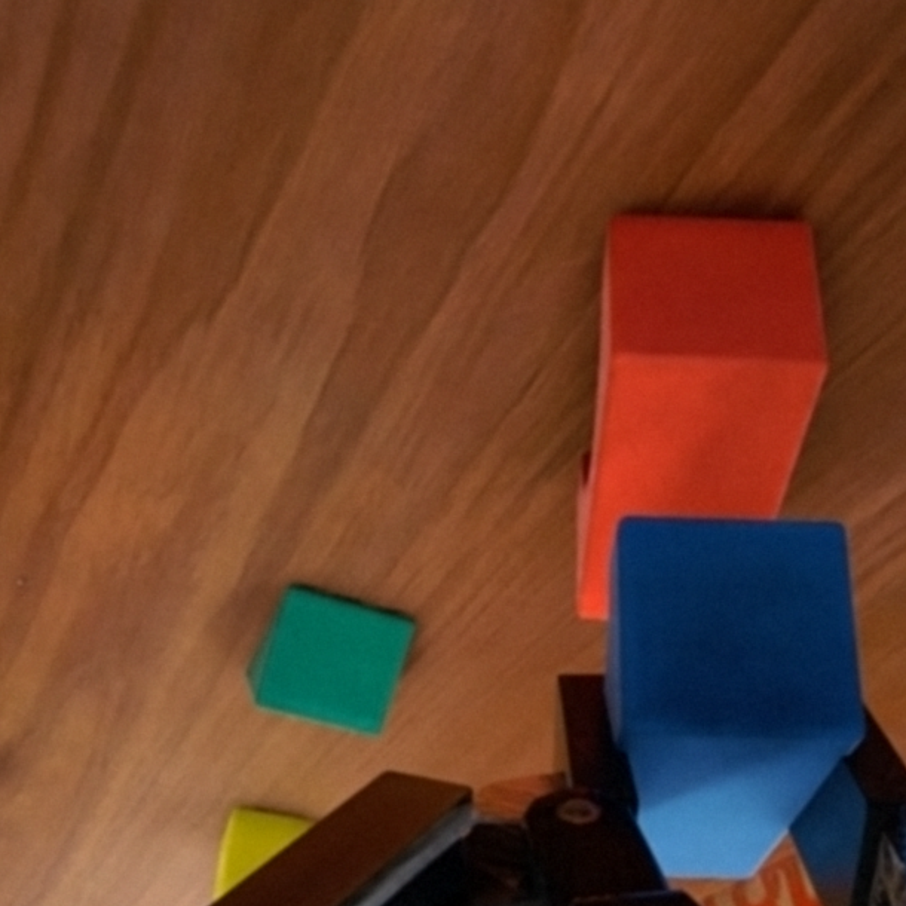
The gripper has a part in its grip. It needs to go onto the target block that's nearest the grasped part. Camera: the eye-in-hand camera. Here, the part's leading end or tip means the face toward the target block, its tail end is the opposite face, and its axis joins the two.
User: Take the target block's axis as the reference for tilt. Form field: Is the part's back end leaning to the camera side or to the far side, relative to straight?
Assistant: The back end leans 7° to the far side.
